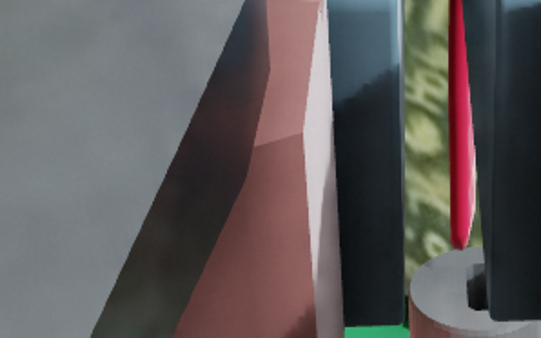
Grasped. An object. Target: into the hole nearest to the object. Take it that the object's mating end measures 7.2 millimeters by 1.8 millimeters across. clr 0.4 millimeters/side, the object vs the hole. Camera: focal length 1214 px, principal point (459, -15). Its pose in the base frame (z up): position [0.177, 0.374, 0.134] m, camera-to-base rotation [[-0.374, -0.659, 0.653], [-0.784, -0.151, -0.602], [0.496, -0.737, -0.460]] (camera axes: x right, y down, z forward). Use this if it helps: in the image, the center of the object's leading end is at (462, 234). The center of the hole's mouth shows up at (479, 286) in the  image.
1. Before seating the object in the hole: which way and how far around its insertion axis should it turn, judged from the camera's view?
counterclockwise 12°
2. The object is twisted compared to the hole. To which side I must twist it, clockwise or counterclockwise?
Counterclockwise
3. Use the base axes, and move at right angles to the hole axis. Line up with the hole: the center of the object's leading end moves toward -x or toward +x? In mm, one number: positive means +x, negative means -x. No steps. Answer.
-4.5
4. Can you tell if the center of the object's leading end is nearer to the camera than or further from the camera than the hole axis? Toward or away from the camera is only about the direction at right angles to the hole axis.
further
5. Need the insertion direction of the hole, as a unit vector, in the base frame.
[-0.38, -0.37, -0.85]
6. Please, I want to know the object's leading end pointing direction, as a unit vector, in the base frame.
[-0.31, -0.40, -0.86]
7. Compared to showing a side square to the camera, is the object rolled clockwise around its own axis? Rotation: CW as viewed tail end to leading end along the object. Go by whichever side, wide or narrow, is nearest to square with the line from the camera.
yes
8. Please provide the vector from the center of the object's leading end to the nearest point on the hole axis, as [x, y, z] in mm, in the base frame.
[-4.5, 1.0, 1.6]
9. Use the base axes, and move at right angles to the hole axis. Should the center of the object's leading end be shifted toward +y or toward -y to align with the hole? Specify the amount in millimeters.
1.0 mm +y
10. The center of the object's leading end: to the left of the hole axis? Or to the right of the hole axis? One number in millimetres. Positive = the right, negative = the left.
-1.7
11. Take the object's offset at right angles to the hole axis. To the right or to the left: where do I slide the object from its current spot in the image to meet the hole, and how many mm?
To the right, 1.7 mm
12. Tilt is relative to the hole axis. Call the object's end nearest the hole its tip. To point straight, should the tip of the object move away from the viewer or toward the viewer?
toward
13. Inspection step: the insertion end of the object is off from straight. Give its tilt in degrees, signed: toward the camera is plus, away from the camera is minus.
-4°
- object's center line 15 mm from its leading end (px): (463, 112)
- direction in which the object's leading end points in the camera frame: [0.00, 0.90, 0.44]
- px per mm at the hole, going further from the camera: 5.8
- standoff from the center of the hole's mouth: 3.3 mm
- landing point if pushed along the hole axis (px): (463, 260)
